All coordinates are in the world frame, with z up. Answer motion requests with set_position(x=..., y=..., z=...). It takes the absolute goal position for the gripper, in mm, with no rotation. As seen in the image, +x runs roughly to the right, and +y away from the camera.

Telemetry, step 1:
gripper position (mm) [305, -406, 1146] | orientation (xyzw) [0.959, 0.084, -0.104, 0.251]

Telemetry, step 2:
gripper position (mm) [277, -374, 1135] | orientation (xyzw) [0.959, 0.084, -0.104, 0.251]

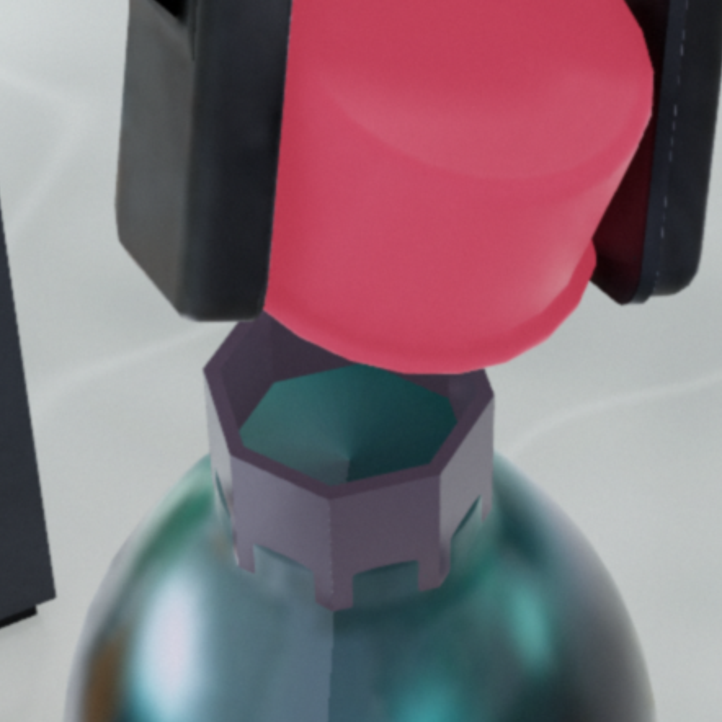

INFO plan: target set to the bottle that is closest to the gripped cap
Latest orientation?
[0.959, 0.084, -0.104, 0.251]
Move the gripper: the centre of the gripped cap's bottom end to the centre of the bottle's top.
set_position(x=274, y=-364, z=1101)
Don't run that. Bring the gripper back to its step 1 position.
set_position(x=305, y=-406, z=1146)
